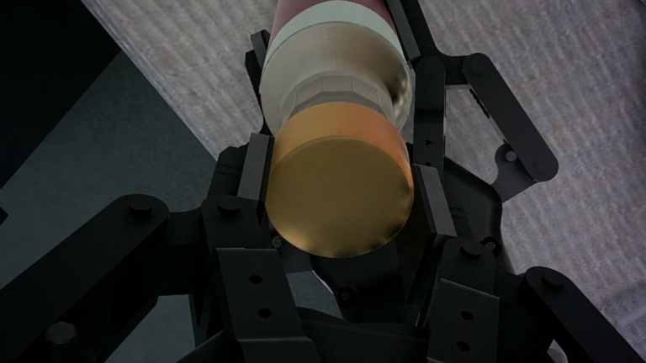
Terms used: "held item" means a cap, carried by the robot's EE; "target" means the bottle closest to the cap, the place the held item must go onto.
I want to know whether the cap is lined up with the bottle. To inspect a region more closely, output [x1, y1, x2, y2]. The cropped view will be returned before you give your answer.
[230, 20, 490, 280]
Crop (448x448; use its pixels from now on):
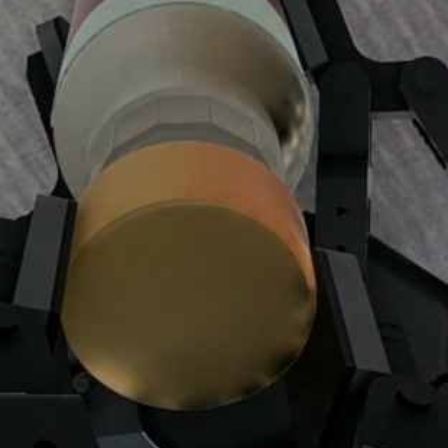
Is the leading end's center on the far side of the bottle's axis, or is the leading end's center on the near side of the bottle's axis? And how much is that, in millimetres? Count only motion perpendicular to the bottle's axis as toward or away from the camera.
0.7 mm to the far side
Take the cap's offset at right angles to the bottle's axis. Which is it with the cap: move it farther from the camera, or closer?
Move it closer to the camera, 0.7 mm.
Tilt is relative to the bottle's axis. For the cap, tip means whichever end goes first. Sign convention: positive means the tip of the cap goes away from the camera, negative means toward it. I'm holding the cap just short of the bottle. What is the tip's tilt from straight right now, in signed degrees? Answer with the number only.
-4
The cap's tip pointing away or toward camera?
toward
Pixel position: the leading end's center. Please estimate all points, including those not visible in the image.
[185, 250]
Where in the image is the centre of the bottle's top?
[185, 214]
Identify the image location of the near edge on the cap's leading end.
[183, 139]
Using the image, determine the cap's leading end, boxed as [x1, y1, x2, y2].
[64, 139, 307, 350]
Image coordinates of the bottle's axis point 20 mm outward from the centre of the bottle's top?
[187, 266]
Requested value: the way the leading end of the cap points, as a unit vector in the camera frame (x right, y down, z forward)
[0.00, -0.53, 0.85]
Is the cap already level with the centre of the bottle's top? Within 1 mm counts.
no
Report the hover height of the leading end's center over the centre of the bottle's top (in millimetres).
13.0
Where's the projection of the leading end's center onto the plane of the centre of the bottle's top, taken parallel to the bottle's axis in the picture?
[185, 217]
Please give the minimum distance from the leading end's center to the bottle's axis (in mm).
0.7
